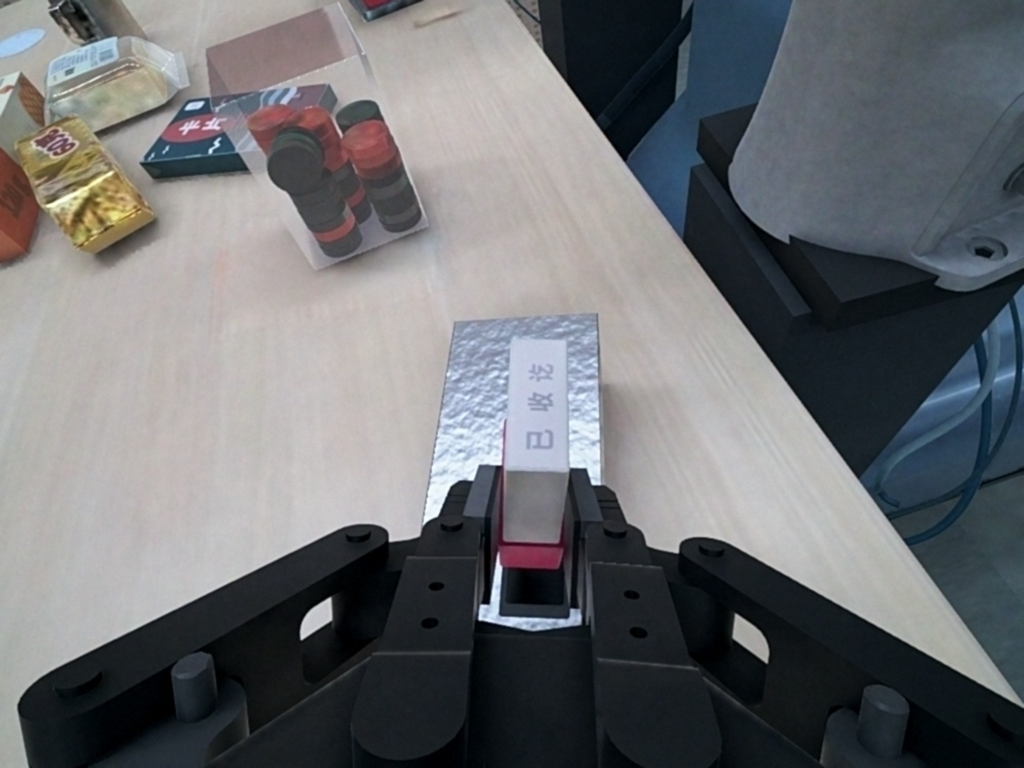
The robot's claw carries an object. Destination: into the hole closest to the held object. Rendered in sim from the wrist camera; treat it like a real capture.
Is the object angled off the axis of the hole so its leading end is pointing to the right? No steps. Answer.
No

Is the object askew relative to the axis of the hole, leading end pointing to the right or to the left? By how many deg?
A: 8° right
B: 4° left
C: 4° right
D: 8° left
D

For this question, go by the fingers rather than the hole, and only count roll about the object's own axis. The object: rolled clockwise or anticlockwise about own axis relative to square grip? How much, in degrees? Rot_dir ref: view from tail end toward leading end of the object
0°
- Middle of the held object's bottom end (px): (530, 505)
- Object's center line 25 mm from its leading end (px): (532, 474)
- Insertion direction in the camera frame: [0.17, 0.55, 0.82]

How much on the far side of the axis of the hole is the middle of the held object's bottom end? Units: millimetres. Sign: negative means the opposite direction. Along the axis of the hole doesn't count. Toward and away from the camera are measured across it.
4

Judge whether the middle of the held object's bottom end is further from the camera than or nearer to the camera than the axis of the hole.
Further
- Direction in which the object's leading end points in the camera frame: [0.00, 0.54, 0.84]
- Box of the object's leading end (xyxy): [499, 449, 559, 569]

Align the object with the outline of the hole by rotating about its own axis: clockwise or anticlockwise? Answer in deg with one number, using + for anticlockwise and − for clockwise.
-2
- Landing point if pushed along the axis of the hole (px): (539, 528)

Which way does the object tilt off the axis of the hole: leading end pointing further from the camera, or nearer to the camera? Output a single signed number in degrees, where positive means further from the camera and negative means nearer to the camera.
5
